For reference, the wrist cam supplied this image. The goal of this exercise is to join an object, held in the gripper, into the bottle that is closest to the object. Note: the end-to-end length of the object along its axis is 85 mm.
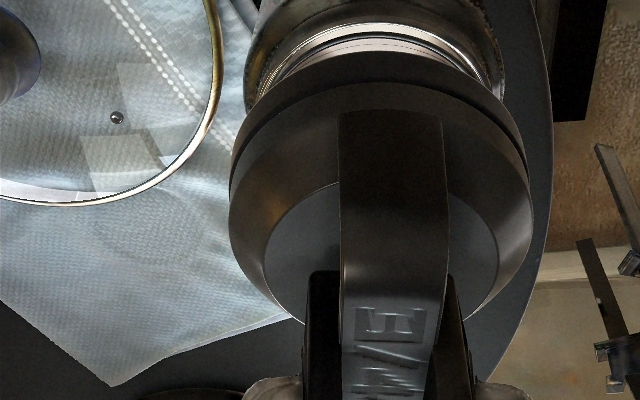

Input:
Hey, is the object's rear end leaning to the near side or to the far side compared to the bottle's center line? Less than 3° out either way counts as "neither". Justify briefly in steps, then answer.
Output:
If it were straight, the object would be seen about 34° from end-on
It's seen about 36° from end-on
Its rear end leans 36 - 34 = 2° to the far side, so its leading end points to the near side
Final answer: neither
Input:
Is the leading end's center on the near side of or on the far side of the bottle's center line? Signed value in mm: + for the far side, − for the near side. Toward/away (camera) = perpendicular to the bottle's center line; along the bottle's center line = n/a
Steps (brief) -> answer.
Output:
Leading end at (373, 133), bottle at (373, 130)
Gap along the axis ≈ 6.2 mm
Pushed straight in, it lands at (373, 121)
Its miss has a component of 8.6 px to the near side
Scale that way ≈ 2.73 px/mm
Offset = 8.6 / 2.73 = 3.2 mm
Final answer: -3.2
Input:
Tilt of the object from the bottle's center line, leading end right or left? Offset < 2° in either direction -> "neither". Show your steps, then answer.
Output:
Leading end at (373, 133)
50 mm back along its center line: (378, 253)
If it were straight, that would be at (376, 250)
The difference has a component of 1.7 px right
At about 4.15 px/mm, that's 1.7 / 4.15 = 0.4 mm
Its rear end leans asin(0.4 / 50) = 0° that way
Final answer: neither
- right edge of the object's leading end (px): (488, 128)
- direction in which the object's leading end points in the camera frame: [0.04, -0.66, 0.75]
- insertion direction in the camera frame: [0.05, -0.64, 0.77]
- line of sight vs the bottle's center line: 34°
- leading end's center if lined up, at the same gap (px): (373, 141)
